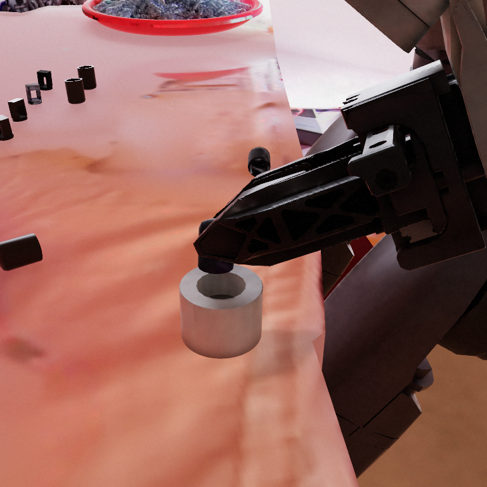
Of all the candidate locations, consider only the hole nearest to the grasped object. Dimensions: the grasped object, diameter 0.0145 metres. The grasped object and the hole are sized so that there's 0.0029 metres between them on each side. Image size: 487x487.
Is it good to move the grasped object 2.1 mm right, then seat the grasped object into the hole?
Not yet. Tilt the grasped object's upper end 2 deg left and 7 deg towards the camera, pivoting on its bottom. Then make that move, and push it straight in.
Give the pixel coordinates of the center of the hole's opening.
(221, 284)
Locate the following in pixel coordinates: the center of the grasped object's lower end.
(215, 266)
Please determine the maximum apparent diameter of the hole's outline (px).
49
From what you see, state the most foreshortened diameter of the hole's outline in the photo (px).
28
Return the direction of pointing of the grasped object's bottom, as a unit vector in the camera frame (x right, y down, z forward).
[-0.05, 0.92, 0.40]
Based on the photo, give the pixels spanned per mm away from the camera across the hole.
1.4
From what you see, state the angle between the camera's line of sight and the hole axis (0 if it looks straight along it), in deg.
56
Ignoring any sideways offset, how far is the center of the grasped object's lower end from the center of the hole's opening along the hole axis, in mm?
8.1 mm
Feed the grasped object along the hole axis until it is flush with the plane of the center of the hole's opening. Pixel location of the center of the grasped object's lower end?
(216, 282)
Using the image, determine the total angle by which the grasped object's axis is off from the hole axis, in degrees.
7
